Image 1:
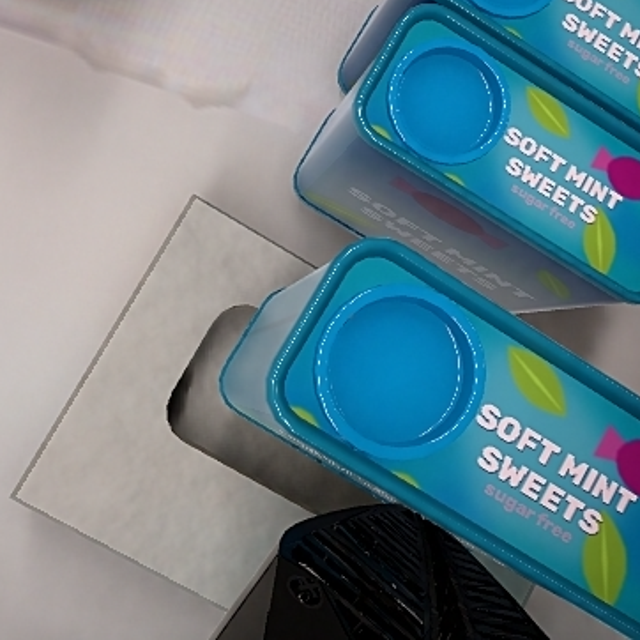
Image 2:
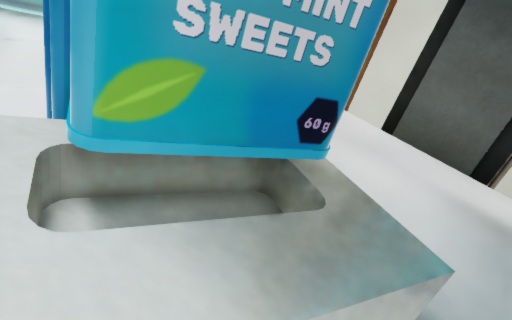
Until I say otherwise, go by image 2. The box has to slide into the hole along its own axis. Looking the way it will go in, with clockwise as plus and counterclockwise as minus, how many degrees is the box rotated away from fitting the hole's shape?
+2°

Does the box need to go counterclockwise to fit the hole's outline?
Yes

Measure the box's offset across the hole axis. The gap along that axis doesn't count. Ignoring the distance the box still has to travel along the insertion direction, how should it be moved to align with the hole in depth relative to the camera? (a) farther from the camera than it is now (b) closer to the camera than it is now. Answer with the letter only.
b

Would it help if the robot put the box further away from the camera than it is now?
No
